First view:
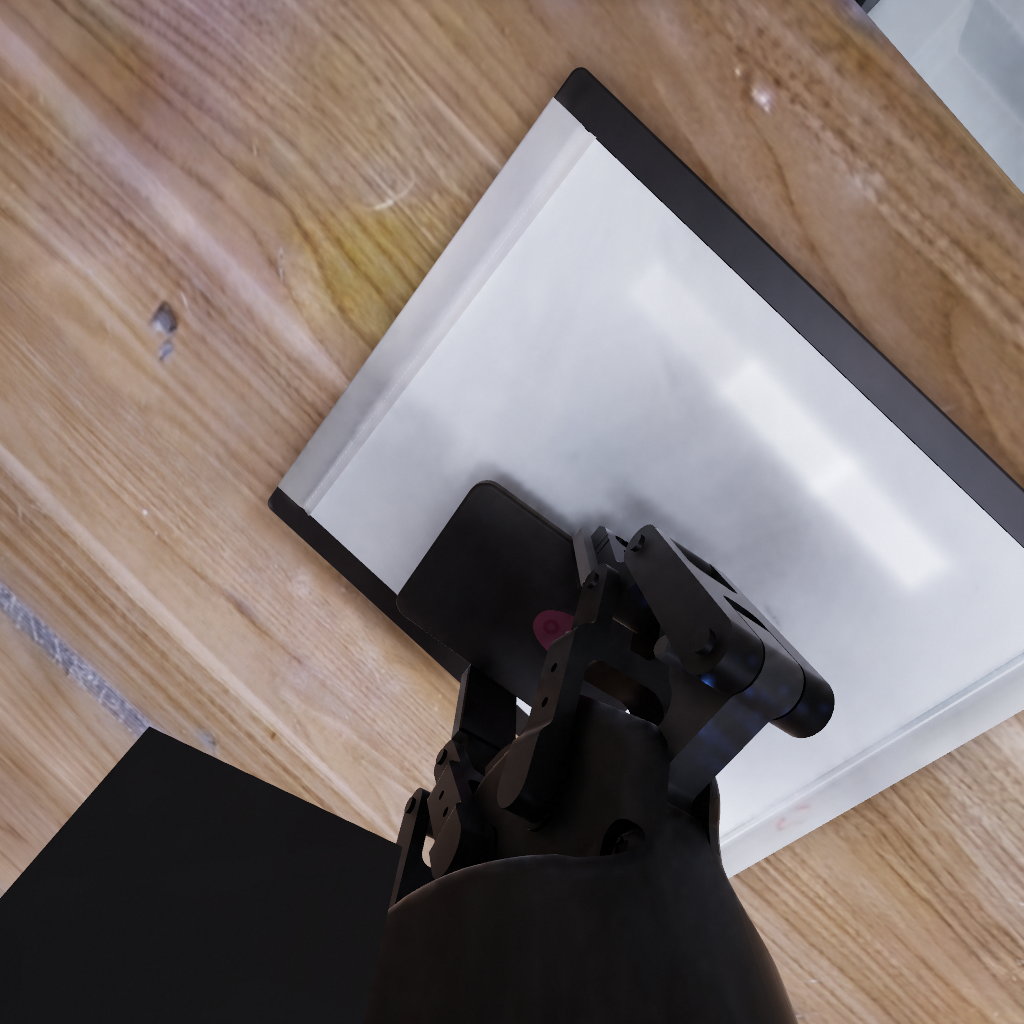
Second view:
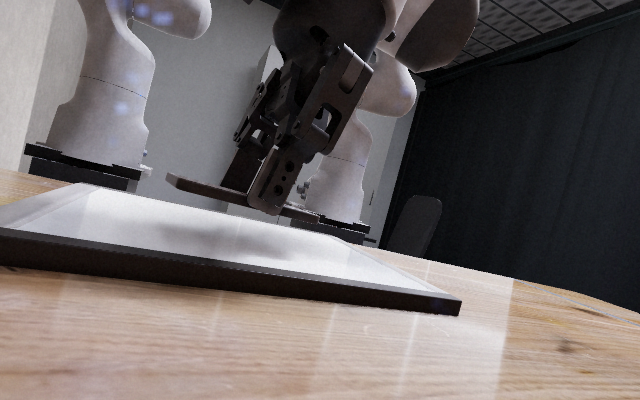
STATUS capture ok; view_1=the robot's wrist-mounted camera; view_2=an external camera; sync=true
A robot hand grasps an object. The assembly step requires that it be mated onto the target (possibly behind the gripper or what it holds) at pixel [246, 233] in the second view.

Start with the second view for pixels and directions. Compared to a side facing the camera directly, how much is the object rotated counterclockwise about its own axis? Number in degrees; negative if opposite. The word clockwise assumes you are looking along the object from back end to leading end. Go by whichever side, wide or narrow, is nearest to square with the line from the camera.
+19

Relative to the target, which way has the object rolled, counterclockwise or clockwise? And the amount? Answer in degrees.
7° counterclockwise

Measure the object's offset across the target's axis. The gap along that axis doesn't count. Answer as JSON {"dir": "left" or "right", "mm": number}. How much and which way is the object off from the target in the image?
{"dir": "left", "mm": 9}

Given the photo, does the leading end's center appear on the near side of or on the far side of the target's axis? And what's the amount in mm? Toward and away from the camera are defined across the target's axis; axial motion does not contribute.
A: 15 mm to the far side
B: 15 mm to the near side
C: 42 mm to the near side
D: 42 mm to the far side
C

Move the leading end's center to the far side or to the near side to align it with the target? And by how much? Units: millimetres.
42 mm to the far side

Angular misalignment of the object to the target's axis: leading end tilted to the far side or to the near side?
near side

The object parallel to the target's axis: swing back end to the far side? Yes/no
no
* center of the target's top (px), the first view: [647, 556]
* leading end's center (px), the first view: [539, 613]
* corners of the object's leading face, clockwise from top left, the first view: [484, 471], [698, 628], [589, 739], [395, 599]
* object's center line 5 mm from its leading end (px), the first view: [538, 619]
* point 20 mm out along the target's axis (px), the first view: [647, 574]
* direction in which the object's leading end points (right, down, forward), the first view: [0.18, -0.28, 0.94]
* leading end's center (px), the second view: [241, 202]
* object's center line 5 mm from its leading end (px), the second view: [243, 196]
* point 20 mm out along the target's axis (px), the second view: [252, 210]
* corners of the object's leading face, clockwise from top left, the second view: [163, 180], [282, 211], [321, 226], [176, 189]
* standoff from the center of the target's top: 28 mm
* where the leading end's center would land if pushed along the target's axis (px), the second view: [231, 240]
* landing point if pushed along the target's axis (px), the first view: [550, 584]
